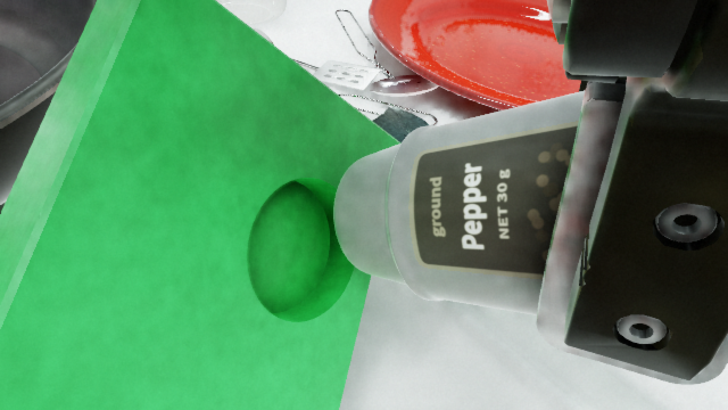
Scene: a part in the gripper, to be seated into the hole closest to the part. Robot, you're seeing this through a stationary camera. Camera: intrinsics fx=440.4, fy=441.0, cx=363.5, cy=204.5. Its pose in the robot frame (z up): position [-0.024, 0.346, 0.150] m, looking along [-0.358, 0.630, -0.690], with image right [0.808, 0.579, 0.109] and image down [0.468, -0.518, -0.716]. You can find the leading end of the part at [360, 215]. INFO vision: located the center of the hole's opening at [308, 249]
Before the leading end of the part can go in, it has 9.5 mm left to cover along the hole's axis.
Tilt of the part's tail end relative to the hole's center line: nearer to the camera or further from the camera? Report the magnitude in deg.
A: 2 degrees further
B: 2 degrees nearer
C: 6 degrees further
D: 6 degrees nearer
C
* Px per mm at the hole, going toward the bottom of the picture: 4.0
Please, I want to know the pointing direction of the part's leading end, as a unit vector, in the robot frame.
[-0.85, -0.14, -0.51]
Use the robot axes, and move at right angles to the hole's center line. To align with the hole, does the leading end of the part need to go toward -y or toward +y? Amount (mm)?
-y, 12.1 mm
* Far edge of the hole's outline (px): [356, 252]
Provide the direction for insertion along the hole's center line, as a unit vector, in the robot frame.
[-0.85, 0.00, -0.52]
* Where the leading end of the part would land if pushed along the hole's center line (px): [334, 213]
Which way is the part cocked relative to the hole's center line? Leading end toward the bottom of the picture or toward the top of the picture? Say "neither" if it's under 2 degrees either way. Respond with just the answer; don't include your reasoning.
Down
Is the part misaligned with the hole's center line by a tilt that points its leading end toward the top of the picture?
No
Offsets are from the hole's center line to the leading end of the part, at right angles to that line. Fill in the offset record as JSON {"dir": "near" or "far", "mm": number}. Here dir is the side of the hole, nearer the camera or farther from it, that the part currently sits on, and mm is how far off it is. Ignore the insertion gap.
{"dir": "far", "mm": 7.8}
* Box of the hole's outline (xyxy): [247, 177, 357, 322]
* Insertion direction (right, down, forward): [-0.75, -0.03, 0.66]
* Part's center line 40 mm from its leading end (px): [523, 209]
